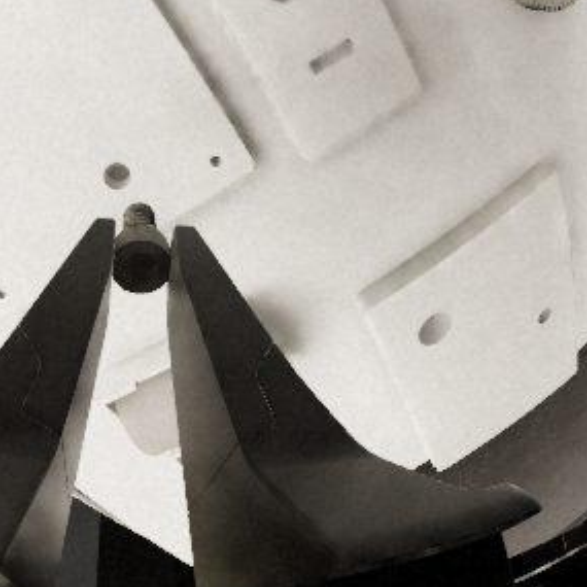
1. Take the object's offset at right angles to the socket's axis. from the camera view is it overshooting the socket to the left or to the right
to the right
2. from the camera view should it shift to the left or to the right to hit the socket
to the left
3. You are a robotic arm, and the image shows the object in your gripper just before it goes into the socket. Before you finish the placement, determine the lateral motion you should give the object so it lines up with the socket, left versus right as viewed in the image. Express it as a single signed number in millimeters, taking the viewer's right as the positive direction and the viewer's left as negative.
-6.9 mm
